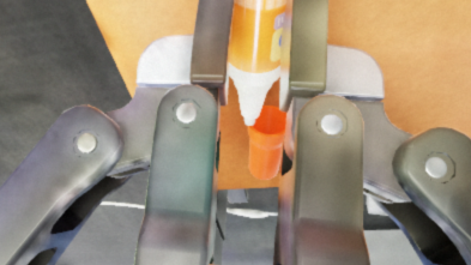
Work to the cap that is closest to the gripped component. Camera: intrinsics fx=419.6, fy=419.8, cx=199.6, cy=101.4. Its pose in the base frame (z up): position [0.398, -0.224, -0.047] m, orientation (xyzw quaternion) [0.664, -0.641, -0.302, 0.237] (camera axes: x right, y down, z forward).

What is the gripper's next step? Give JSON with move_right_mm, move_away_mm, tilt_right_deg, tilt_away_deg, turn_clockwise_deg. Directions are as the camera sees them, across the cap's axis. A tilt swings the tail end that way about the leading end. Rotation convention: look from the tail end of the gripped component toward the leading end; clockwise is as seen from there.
{"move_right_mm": 6.4, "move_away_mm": 6.0, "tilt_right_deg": -1, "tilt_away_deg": 1, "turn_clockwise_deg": 0}

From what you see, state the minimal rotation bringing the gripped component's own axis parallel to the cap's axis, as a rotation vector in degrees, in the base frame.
[0, 1, 1]

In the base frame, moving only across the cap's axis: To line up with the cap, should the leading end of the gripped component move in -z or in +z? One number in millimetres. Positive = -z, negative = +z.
6

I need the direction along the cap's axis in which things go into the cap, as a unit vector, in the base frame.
[-1.00, -0.03, 0.00]

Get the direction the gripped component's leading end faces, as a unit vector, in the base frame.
[-1.00, -0.02, -0.01]
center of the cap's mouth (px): (269, 120)
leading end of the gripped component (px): (249, 123)
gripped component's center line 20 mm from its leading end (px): (253, 78)
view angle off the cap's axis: 43 degrees
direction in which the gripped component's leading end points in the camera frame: [0.03, 0.70, 0.71]
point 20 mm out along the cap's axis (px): (273, 76)
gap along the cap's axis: 4 mm
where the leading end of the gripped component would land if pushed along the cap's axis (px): (249, 131)
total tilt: 1 degree
